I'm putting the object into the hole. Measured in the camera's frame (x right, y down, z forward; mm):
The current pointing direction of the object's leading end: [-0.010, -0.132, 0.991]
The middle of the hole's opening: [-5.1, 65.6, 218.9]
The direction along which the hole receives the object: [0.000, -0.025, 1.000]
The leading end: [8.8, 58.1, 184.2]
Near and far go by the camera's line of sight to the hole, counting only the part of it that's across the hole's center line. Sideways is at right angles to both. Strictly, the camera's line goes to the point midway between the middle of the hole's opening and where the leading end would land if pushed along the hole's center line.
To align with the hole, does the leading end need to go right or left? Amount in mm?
14.2 mm left

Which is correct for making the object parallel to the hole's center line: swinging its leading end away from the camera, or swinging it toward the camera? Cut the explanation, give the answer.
away

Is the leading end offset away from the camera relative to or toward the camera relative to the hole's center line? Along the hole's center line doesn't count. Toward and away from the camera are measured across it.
toward

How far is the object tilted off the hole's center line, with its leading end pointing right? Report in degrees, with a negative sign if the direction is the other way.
0
